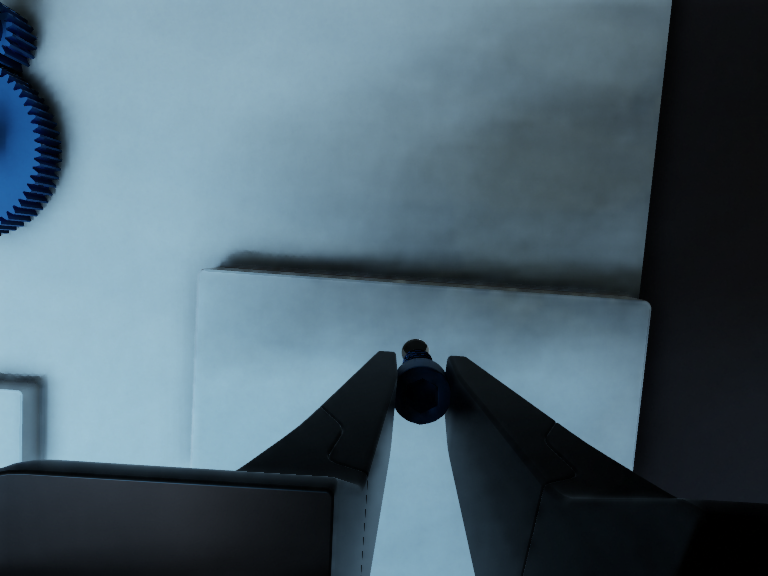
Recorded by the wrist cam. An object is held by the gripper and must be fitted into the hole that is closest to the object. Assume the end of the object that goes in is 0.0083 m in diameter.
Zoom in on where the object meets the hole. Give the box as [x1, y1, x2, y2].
[350, 280, 470, 400]
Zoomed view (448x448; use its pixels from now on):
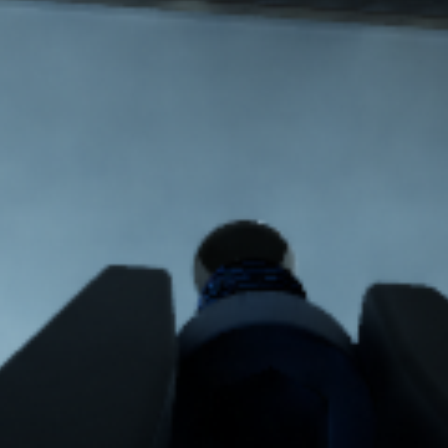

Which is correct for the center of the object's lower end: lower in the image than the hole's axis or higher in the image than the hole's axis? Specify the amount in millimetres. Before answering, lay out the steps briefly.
Leading end at x=252, y=311, hole at x=245, y=271
Gap along the axis ≈ 26.1 mm
Pushed straight in, it lands at x=243, y=242
Its miss has a component of 28.5 px up in the image
Scale that way ≈ 11.12 px/mm
Offset = 28.5 / 11.12 = 2.6 mm
So: higher, 2.6 mm

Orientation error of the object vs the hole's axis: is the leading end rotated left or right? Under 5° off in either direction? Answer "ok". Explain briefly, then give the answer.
Leading end at x=252, y=311
20 mm back along its center line: x=262, y=390
If it were straight, that would be at x=262, y=386
The difference has a component of 0.1 px left
At about 16.1 px/mm, that's 0.1 / 16.1 = 0.0 mm
Its back end leans asin(0.0 / 20) = 0° that way
So: ok

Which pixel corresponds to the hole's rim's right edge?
x=296, y=271

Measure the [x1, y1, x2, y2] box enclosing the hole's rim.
[194, 221, 296, 321]

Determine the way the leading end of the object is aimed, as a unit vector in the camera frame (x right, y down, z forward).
[0.04, -0.08, 1.00]
